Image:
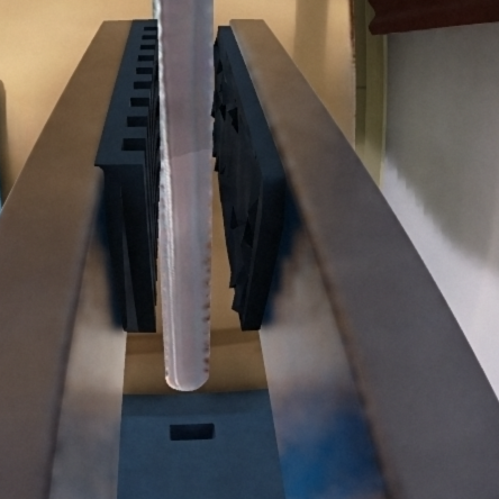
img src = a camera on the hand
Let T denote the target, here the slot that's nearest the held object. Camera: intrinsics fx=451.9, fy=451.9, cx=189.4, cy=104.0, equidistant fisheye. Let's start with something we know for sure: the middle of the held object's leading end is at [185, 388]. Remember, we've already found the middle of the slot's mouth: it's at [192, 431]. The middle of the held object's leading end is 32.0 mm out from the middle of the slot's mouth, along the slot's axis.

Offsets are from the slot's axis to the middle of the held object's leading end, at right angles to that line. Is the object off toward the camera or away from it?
toward
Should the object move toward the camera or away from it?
away
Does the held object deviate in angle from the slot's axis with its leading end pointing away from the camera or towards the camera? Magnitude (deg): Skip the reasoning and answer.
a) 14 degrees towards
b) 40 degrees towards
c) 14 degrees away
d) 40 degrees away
a
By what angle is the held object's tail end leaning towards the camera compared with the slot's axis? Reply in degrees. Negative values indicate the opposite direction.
-14
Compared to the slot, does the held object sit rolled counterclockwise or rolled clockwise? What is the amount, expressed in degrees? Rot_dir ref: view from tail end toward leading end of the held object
Clockwise, 1 degree
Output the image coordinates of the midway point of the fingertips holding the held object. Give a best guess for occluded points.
[183, 86]
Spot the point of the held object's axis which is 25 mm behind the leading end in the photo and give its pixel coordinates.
[184, 309]
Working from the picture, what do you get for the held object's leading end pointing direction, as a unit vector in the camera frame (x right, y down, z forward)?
[0.01, 0.98, 0.20]
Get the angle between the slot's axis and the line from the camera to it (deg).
23 degrees
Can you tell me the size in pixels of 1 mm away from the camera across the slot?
2.9
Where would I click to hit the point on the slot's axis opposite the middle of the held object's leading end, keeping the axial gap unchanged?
[192, 382]
